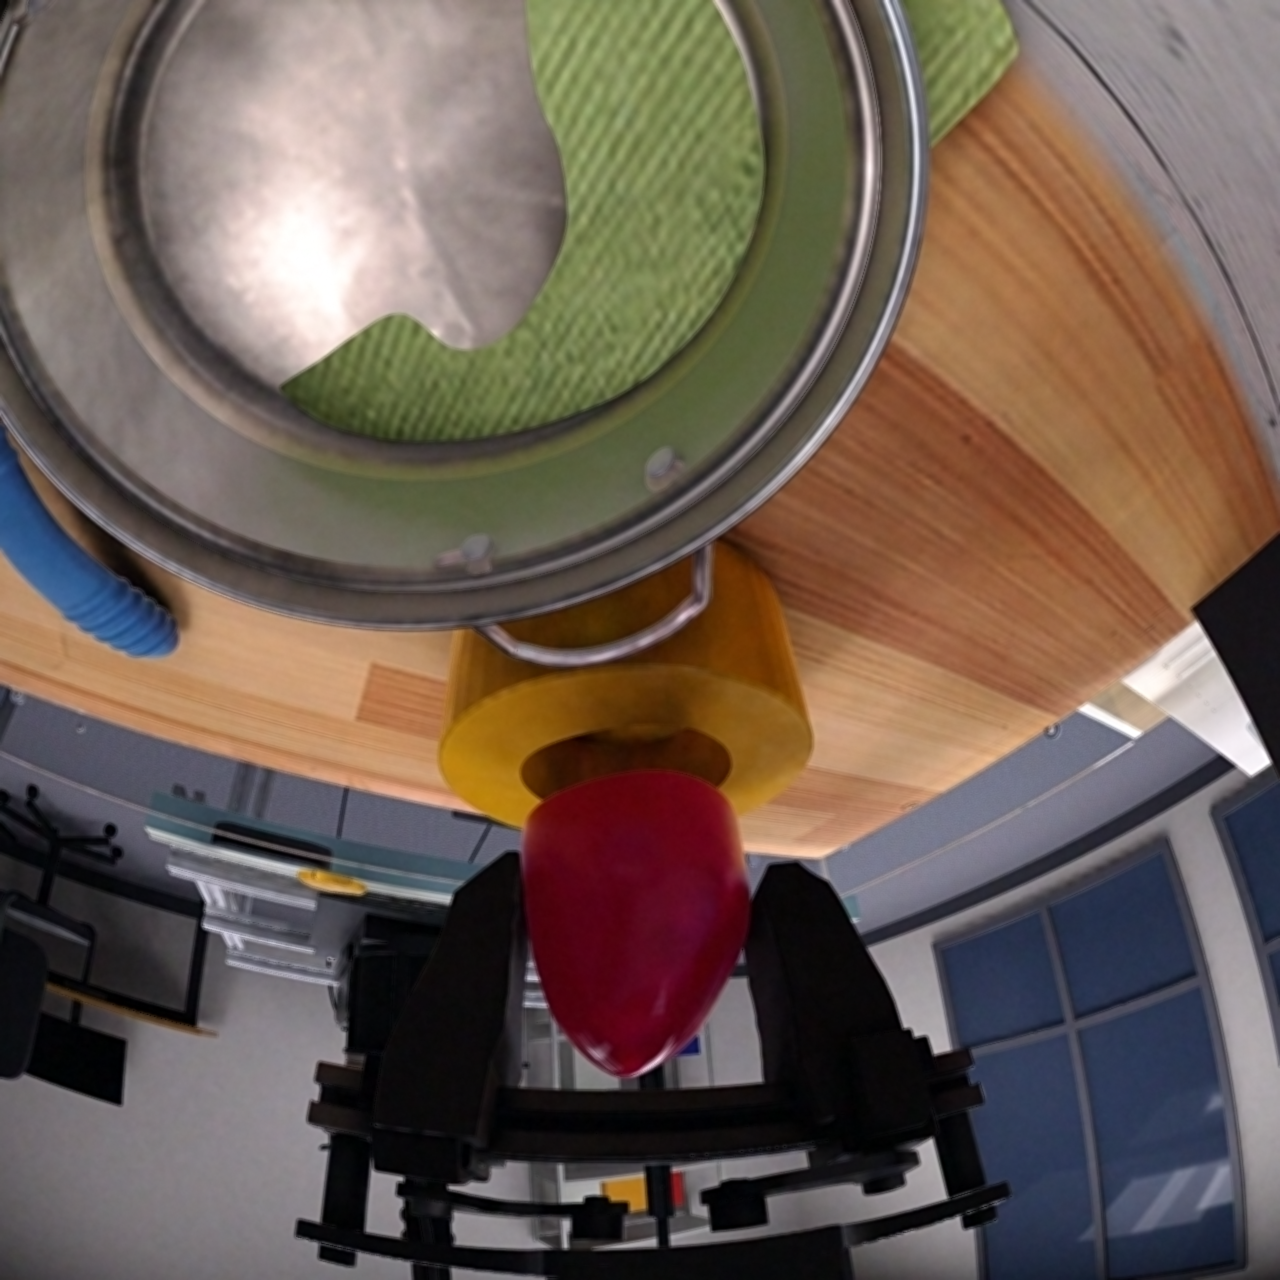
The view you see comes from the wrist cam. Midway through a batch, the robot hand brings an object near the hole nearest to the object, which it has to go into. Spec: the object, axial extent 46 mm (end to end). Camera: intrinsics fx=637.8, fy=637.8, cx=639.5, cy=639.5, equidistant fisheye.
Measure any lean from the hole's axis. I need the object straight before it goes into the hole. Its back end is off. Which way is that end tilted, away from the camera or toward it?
Toward the camera.
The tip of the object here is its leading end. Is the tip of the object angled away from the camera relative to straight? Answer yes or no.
yes
